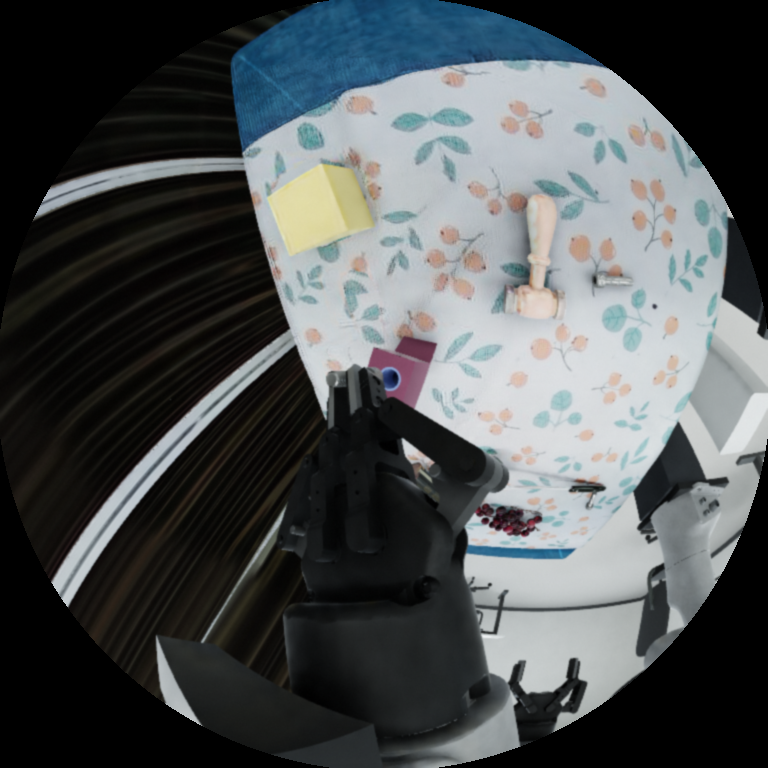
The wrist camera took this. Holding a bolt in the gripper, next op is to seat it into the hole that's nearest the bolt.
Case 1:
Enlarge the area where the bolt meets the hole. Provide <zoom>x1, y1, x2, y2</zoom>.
<zoom>320, 310, 440, 430</zoom>
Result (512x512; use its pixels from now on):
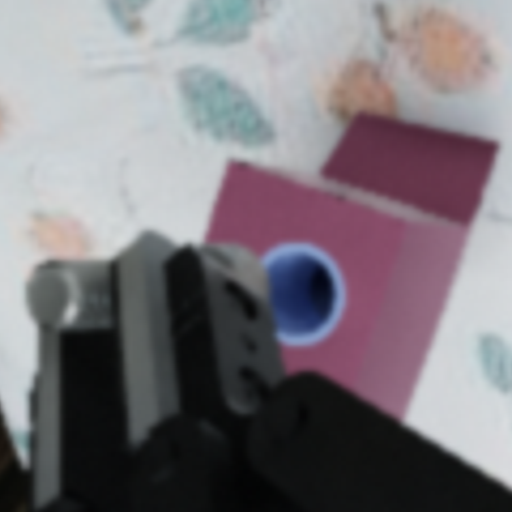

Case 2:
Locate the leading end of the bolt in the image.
[232, 290]

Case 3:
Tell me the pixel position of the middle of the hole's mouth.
[296, 294]

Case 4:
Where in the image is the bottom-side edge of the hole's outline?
[299, 336]

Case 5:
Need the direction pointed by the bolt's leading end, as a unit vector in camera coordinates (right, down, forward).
[0.48, -0.03, 0.88]

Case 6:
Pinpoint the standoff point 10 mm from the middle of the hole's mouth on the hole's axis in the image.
[277, 295]

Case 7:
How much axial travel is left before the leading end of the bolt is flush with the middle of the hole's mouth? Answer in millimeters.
43 mm

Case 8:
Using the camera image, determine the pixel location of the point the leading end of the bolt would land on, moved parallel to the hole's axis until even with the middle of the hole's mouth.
[321, 284]

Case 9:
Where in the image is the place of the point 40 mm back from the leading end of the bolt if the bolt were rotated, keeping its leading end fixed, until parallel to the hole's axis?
[110, 299]

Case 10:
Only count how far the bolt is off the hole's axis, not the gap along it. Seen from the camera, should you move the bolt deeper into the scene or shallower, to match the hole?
Deeper

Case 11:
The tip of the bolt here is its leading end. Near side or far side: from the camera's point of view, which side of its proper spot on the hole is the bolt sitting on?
Near side

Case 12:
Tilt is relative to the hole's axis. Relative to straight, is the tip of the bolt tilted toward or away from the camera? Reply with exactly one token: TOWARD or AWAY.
TOWARD

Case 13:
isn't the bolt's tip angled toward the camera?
yes

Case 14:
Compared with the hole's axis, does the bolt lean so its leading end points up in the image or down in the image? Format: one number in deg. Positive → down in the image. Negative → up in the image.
1
